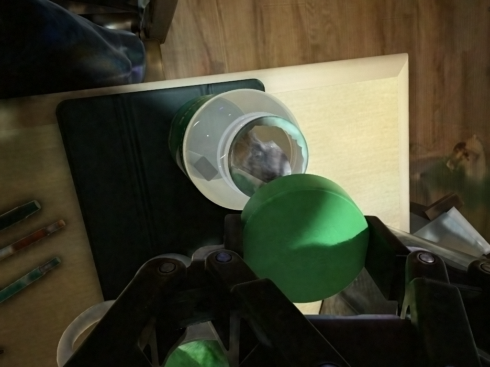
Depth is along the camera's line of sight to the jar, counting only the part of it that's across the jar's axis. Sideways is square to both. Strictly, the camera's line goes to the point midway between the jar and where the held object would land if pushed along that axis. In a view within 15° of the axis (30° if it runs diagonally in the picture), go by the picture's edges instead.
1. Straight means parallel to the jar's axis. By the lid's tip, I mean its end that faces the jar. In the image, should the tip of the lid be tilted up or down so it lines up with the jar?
down
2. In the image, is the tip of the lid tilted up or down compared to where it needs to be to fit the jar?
up
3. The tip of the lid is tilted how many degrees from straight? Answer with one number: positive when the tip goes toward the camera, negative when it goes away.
-12°
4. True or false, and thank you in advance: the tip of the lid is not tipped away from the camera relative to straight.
False
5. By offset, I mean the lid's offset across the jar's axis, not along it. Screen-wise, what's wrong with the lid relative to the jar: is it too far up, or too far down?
It's too far down on the screen.
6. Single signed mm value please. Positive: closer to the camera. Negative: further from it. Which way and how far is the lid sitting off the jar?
-19.1
